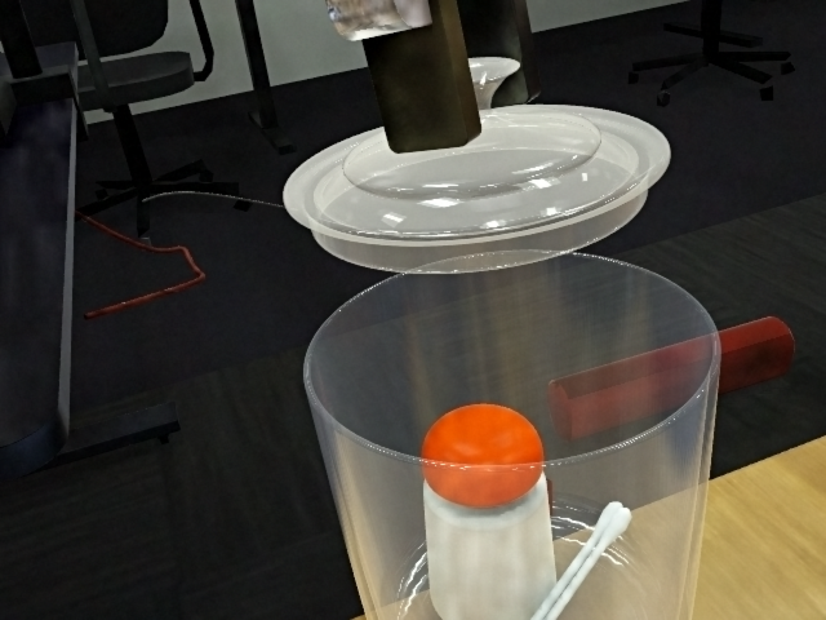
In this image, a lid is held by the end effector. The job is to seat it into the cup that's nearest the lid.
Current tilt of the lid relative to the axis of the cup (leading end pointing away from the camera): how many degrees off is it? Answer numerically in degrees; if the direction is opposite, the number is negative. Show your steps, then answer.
If it were straight, the lid would be seen about 69° from end-on
It's seen about 69° from end-on
Its upper end leans 69 - 69 = 0°
Final answer: 0
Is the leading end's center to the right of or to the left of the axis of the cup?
left
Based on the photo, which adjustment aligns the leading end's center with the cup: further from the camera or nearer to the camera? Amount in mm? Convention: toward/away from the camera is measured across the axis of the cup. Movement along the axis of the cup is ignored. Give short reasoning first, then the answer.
Leading end at (475, 201), cup at (504, 336)
Gap along the axis ≈ 16.8 mm
Pushed straight in, it lands at (481, 261)
Its miss has a component of 76.4 px further from the camera
Scale that way ≈ 1.95 px/mm
Offset = 76.4 / 1.95 = 39.2 mm
Final answer: nearer, 39.2 mm
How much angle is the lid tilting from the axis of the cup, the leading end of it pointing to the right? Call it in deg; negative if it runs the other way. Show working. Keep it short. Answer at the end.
Leading end at (475, 201)
10 mm back along its center line: (471, 163)
If it were straight, that would be at (472, 163)
The difference has a component of 0.7 px to the left
At about 4.08 px/mm, that's 0.7 / 4.08 = 0.2 mm
Its upper end leans asin(0.2 / 10) = 1° that way, so its leading end points to the right
Final answer: 1
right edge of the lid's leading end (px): (644, 181)
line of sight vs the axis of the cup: 59°
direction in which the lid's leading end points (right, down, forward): [0.14, 0.88, 0.46]
